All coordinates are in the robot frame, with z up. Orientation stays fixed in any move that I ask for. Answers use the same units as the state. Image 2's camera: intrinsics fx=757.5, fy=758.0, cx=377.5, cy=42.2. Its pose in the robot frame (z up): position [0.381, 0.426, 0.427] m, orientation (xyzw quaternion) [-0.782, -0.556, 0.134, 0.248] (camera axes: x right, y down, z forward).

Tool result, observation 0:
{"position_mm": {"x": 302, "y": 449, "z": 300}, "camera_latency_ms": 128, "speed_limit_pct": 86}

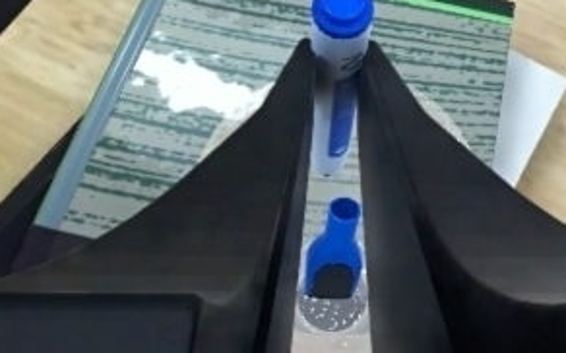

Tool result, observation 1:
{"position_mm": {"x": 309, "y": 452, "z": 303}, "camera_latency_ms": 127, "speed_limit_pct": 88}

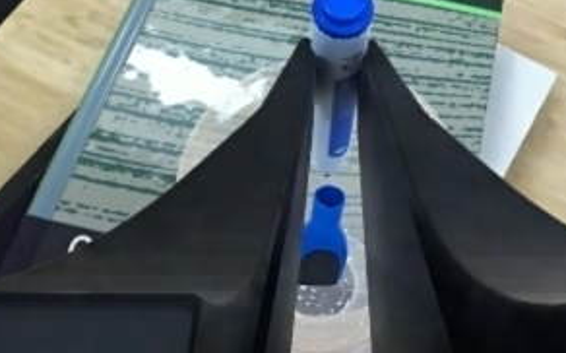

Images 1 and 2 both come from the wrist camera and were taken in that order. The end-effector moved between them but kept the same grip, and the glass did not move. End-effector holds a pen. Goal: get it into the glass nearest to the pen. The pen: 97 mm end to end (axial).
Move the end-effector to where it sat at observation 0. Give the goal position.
{"x": 302, "y": 449, "z": 300}
